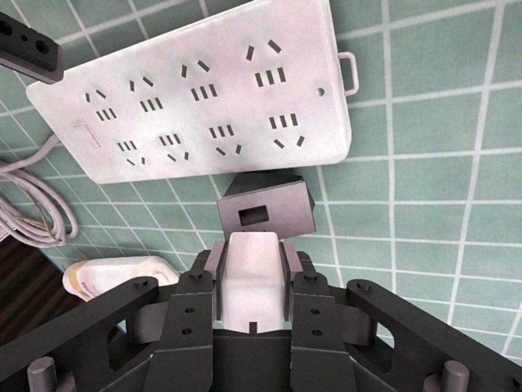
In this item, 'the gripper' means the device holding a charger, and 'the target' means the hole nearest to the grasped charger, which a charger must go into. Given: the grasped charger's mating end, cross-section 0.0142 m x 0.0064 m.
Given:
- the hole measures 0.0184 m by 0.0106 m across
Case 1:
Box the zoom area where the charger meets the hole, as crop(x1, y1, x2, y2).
crop(210, 180, 310, 280)
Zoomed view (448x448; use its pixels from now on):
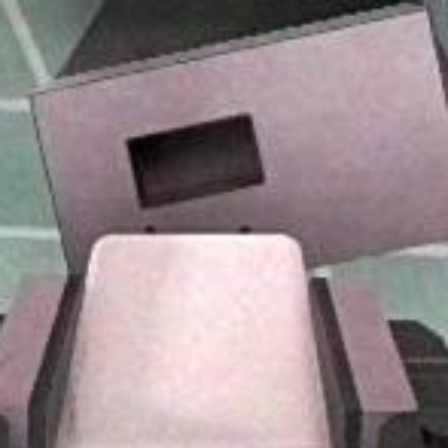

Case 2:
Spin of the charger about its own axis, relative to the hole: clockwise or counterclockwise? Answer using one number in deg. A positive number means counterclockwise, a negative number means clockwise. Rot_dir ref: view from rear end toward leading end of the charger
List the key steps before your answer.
Across its leading end, its midline runs from (145, 246) to (249, 246)
Matched to the hole, that would run from (146, 257) to (248, 236)
So it's rolled about 13° clockwise
So: -13

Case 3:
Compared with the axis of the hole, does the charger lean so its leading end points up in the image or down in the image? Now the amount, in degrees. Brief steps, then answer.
Leading end at (197, 246)
30 mm back along its center line: (196, 354)
If it were straight, that would be at (191, 297)
The difference has a component of 59.1 px down in the image
At about 8.64 px/mm, that's 59.1 / 8.64 = 6.8 mm
Its rear end leans asin(6.8 / 30) = 13° that way, so its leading end points up in the image
So: Up, 13 deg

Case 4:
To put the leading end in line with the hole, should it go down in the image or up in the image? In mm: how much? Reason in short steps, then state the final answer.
Leading end at (197, 246), hole at (195, 161)
Gap along the axis ≈ 10.8 mm
Pushed straight in, it lands at (199, 232)
Its miss has a component of 70.3 px down in the image
Scale that way ≈ 6.94 px/mm
Offset = 70.3 / 6.94 = 10.1 mm
So: Up, 10.1 mm

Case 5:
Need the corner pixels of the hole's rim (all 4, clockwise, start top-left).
(124, 139), (250, 112), (266, 184), (140, 211)

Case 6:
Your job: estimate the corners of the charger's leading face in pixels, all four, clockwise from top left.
(144, 224), (250, 224), (249, 268), (145, 268)

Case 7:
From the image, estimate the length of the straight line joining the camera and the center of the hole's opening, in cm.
19.7 cm

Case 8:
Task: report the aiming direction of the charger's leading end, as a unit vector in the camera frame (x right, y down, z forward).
[-0.02, -0.29, 0.96]

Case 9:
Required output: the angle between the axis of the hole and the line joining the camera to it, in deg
8 deg
